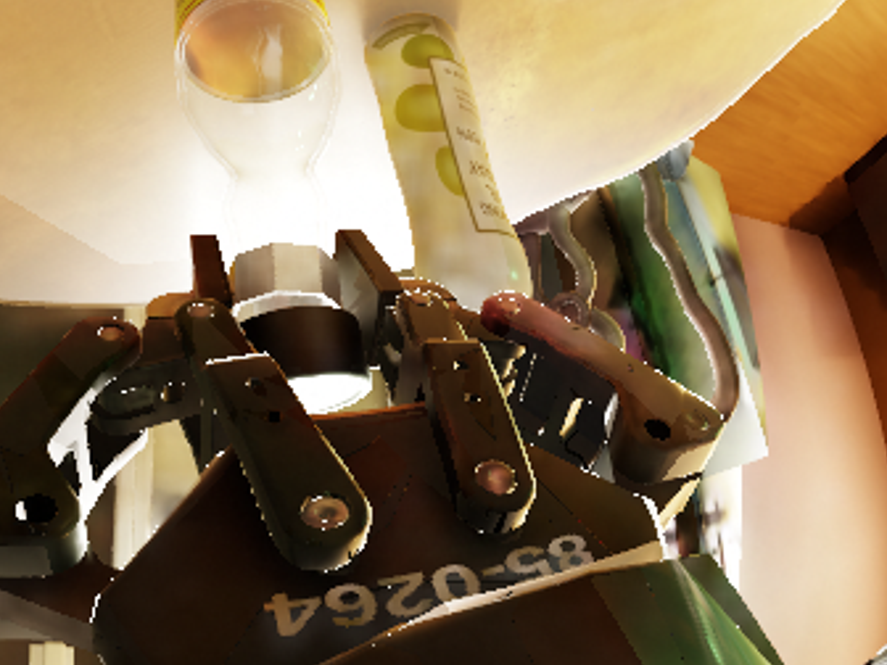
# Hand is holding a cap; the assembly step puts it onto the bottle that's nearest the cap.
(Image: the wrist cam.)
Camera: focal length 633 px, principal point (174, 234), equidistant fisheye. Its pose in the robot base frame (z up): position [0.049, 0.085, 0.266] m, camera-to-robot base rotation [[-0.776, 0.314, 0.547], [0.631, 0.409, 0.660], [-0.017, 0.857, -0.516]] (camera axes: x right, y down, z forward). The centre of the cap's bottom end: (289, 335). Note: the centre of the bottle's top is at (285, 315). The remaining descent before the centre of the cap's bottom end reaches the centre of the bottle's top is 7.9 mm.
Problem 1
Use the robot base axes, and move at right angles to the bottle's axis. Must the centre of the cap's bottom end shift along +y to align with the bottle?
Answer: Yes
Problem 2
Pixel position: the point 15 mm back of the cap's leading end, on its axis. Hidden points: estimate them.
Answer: (298, 392)
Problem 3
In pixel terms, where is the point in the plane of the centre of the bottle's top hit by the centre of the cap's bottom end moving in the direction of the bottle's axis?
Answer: (287, 306)
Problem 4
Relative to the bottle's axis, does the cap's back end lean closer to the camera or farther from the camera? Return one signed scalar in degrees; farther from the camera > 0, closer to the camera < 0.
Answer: -1
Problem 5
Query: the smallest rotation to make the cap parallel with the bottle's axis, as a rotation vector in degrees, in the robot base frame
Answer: [2, 5, 0]
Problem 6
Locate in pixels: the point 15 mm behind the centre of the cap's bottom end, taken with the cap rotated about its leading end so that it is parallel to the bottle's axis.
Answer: (292, 393)
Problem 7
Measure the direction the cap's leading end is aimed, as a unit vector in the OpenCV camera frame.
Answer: [-0.07, -0.84, 0.54]
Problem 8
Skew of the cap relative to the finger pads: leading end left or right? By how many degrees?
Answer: Left, 1°
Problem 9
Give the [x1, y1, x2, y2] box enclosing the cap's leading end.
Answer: [218, 302, 358, 361]
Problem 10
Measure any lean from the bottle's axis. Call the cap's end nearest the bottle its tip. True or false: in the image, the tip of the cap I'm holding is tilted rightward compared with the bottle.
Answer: False
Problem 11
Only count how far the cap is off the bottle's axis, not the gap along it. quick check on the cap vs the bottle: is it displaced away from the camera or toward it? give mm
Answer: toward the camera, 6 mm
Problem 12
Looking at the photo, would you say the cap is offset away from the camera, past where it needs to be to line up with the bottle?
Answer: No
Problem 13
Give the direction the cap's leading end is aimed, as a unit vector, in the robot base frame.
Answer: [0.08, -0.04, -1.00]
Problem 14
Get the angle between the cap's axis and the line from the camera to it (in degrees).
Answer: 68°
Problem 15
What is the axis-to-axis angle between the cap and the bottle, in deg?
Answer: 5°
